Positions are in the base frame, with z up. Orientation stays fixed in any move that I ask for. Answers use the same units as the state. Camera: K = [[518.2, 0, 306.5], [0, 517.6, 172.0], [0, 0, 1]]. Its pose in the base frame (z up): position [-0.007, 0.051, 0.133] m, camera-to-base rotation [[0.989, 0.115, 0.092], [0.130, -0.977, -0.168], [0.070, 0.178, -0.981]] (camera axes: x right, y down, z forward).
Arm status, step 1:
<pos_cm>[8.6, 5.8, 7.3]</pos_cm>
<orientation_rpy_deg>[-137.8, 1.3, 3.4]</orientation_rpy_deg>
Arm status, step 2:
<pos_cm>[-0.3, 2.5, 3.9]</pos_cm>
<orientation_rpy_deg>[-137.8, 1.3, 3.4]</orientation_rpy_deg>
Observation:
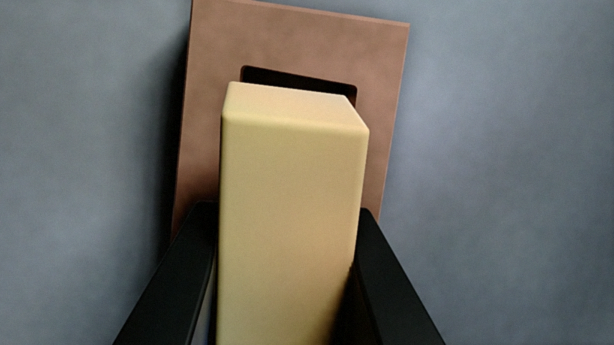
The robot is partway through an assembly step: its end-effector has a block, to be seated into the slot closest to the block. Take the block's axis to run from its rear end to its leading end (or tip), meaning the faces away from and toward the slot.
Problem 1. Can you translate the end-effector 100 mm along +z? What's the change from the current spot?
[0.0, 0.0, 10.0]

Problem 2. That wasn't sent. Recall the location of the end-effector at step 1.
[8.6, 5.8, 7.3]

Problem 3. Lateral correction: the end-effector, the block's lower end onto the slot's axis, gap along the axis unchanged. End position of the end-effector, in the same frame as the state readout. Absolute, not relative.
[-0.1, 2.5, 3.9]
